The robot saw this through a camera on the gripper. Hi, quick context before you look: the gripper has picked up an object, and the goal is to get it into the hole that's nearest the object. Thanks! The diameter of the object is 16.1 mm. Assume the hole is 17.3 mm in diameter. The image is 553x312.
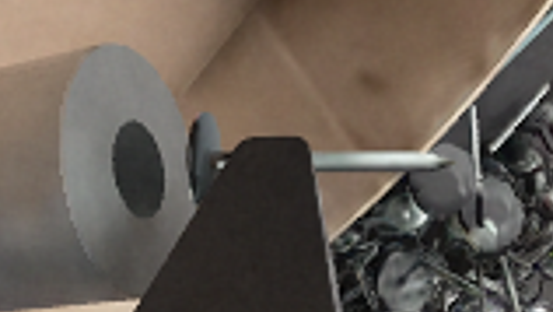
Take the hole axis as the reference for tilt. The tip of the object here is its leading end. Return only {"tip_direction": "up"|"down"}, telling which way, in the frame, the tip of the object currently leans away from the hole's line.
{"tip_direction": "up"}

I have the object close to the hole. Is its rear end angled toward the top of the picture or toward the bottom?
Bottom

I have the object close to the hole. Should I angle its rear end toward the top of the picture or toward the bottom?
Top

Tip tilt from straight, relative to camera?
8° toward the camera.

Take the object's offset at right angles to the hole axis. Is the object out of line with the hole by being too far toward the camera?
Yes
